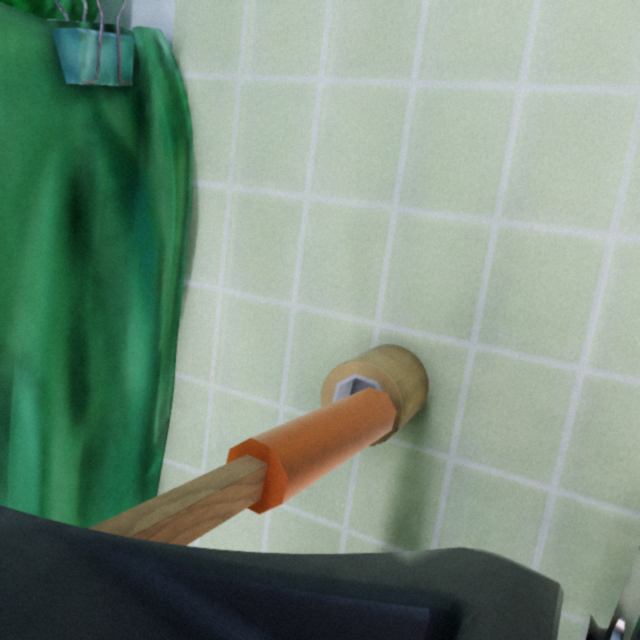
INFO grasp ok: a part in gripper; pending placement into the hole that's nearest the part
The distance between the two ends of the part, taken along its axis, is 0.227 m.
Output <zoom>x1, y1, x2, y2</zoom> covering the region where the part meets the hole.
<zoom>300, 320, 510, 530</zoom>
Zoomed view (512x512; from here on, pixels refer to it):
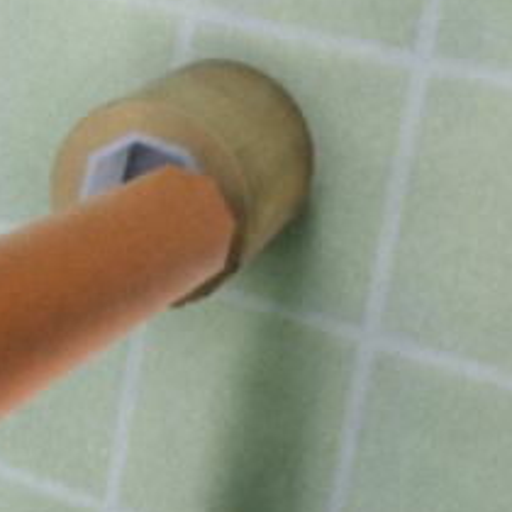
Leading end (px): (177, 225)
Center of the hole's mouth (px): (145, 205)
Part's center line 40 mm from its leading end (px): (51, 293)
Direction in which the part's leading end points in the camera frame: [0.44, -0.05, 0.90]
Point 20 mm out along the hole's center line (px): (89, 244)
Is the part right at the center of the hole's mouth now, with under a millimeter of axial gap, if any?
No
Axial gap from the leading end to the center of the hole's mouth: 9.4 mm
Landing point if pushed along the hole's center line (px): (200, 207)
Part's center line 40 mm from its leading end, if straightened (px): (52, 323)
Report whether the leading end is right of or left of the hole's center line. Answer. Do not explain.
Right
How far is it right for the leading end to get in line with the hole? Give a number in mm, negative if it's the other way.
-8.5
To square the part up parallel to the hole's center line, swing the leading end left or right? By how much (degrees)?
0°
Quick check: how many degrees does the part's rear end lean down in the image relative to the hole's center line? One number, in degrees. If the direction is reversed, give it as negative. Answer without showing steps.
-5
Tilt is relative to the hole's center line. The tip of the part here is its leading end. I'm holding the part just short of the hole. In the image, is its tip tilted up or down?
Down
